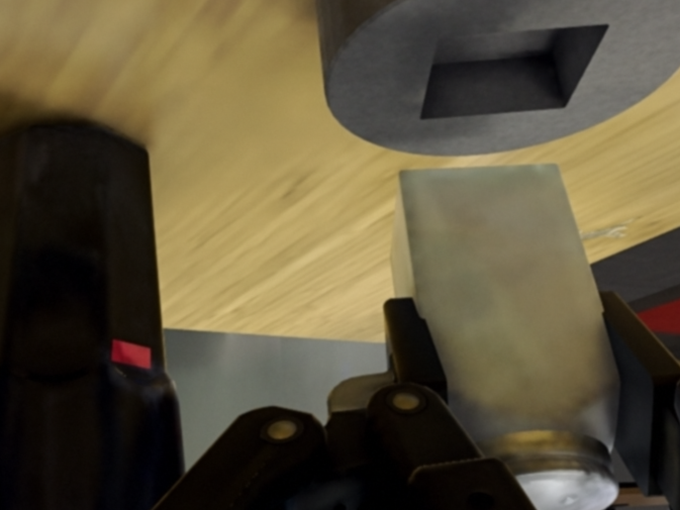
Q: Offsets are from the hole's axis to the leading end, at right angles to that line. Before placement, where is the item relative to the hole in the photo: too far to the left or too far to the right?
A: It's too far to the left.
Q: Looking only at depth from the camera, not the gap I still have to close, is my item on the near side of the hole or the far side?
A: It's on the far side.
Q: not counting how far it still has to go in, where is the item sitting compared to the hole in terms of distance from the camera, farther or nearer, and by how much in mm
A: farther, 14.3 mm
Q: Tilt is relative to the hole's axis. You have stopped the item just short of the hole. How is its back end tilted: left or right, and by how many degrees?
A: Right, 2°
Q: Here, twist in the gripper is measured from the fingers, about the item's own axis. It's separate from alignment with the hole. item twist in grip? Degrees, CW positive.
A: +2°
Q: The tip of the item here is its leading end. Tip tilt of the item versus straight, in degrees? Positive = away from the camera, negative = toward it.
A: +15°
